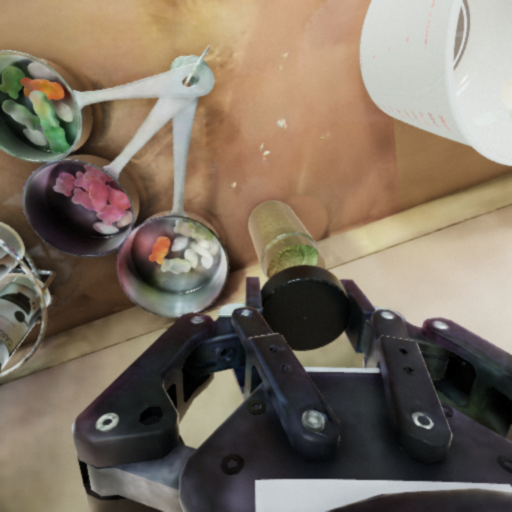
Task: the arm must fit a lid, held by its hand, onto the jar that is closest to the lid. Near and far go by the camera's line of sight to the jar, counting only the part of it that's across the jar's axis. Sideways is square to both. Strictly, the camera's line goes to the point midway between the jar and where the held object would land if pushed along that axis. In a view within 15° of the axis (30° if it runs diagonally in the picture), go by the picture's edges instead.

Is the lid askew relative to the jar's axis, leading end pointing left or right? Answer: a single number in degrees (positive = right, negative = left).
7
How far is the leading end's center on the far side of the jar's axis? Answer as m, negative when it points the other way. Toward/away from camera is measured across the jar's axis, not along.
-0.0129
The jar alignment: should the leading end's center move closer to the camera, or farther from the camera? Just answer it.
farther
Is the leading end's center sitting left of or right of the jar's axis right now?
left
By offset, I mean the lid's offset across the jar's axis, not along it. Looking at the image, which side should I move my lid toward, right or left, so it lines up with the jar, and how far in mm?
Right, 5.4 mm
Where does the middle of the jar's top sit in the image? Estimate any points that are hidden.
(291, 262)
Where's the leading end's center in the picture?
(301, 302)
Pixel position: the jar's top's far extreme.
(301, 281)
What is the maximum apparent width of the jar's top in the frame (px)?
53 px
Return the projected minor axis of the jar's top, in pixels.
45 px
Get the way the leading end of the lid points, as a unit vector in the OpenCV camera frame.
[-0.02, -0.48, 0.88]
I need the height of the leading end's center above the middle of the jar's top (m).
0.0588 m
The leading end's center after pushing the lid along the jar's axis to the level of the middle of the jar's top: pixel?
(277, 251)
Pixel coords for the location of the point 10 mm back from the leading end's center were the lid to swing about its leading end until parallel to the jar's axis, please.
(306, 314)
